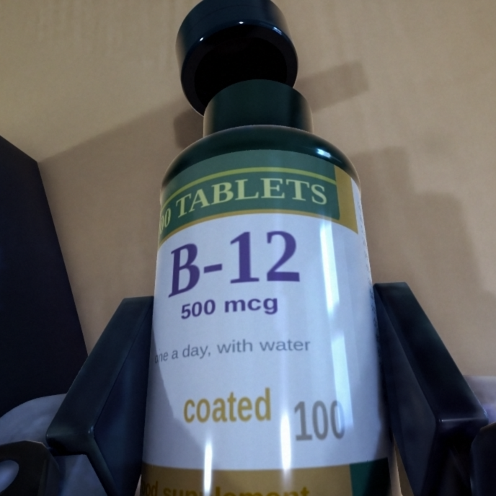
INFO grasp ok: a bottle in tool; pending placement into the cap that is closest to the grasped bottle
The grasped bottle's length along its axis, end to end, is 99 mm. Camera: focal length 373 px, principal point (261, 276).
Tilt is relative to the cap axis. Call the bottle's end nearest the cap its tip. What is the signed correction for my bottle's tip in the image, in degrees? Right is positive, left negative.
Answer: -10°
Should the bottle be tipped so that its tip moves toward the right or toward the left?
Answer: Its tip should move toward the left.
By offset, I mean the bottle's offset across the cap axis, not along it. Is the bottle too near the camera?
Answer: Yes
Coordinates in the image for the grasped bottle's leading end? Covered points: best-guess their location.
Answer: (258, 124)
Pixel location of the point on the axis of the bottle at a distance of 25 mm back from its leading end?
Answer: (260, 200)
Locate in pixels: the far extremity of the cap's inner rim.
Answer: (250, 115)
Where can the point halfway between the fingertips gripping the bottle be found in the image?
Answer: (265, 316)
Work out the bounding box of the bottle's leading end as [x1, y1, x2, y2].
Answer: [204, 79, 311, 159]
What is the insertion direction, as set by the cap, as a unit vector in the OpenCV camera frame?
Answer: [-0.20, -0.92, 0.34]
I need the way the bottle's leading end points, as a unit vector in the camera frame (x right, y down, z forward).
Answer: [-0.03, -0.94, 0.34]
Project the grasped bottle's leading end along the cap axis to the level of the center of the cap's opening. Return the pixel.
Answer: (240, 57)
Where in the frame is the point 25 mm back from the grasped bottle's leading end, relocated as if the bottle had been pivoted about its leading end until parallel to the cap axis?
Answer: (277, 198)
